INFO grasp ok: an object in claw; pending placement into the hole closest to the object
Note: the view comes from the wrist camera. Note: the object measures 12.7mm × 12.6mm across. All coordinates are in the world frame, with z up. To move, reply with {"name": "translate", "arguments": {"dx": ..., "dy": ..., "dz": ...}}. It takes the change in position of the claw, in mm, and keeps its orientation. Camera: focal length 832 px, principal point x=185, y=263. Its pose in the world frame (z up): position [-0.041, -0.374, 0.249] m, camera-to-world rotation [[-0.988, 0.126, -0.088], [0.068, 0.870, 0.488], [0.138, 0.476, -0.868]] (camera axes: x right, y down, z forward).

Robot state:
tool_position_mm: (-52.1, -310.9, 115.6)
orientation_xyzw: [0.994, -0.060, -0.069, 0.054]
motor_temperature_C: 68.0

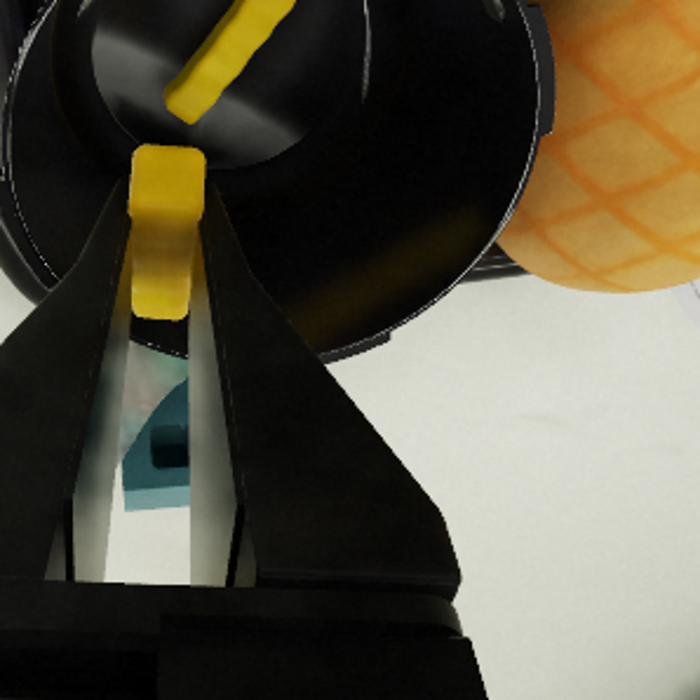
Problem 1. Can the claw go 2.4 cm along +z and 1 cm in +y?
{"name": "translate", "arguments": {"dx": 0.0, "dy": 10.0, "dz": 24.0}}

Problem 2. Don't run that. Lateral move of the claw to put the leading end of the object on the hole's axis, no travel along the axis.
{"name": "translate", "arguments": {"dx": -5.4, "dy": 5.1, "dz": 7.0}}
